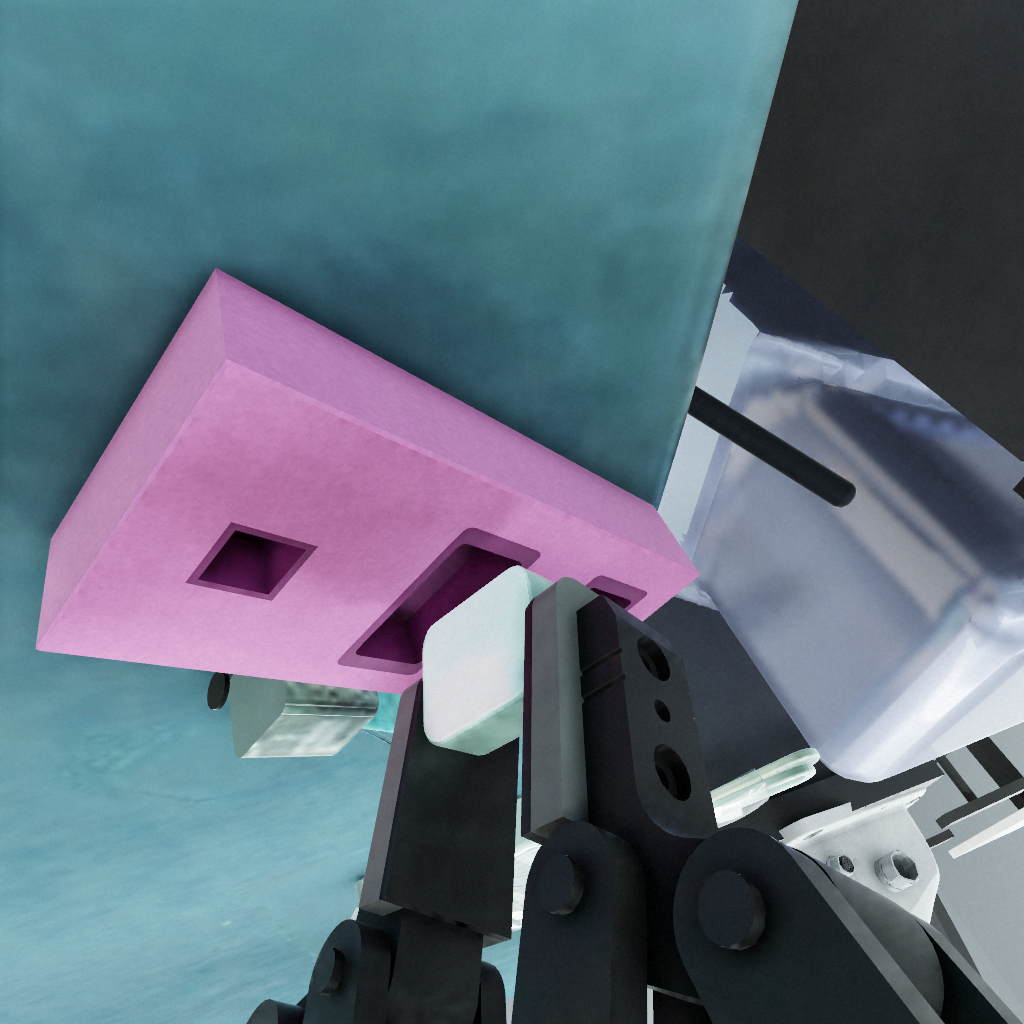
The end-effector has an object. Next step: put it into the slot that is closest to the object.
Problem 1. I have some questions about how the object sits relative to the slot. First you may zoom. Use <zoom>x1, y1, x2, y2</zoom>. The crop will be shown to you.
<zoom>240, 370, 660, 790</zoom>
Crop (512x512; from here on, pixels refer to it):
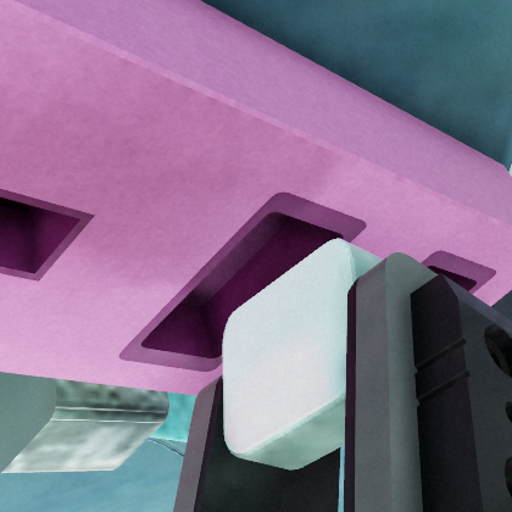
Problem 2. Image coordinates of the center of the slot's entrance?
(241, 291)
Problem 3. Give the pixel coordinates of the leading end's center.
(304, 289)
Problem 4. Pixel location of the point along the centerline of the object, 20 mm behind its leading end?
(313, 424)
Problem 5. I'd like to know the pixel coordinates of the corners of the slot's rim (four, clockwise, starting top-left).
(270, 209), (346, 235), (216, 359), (136, 346)
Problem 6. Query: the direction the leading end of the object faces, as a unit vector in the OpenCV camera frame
[-0.08, -0.74, 0.67]
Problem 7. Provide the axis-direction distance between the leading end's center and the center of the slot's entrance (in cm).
0.8 cm
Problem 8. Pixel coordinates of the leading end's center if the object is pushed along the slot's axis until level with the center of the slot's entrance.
(287, 248)
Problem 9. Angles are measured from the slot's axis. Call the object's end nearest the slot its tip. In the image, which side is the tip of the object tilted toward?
Right
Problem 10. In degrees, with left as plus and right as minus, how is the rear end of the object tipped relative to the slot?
+15°
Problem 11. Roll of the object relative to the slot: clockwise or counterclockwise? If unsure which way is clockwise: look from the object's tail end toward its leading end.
Counterclockwise
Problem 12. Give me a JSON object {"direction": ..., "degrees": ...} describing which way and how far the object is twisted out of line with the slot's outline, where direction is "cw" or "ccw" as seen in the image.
{"direction": "ccw", "degrees": 2}
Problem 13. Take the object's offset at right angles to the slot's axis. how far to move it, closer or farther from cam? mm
farther, 6 mm
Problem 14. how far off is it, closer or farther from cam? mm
closer, 6 mm
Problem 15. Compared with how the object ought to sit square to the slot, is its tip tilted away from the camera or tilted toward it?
Away from the camera
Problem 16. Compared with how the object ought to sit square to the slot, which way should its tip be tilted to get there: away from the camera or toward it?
Toward it
